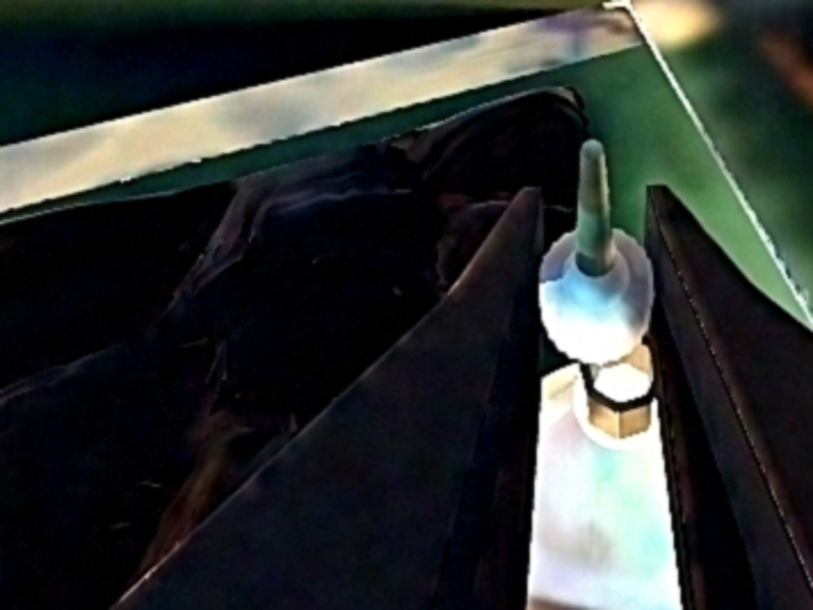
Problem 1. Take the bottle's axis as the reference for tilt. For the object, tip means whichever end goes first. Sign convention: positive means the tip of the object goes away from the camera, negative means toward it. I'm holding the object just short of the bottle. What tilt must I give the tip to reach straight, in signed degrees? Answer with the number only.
-14

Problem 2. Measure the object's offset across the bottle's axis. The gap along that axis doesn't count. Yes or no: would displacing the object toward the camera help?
Yes

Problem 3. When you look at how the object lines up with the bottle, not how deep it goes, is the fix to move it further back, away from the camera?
No

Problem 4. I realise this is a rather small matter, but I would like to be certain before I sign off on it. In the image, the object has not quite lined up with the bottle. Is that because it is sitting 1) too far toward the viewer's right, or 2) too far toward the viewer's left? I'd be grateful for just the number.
2

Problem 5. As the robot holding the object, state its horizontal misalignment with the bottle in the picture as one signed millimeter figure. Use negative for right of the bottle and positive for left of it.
+3.7 mm
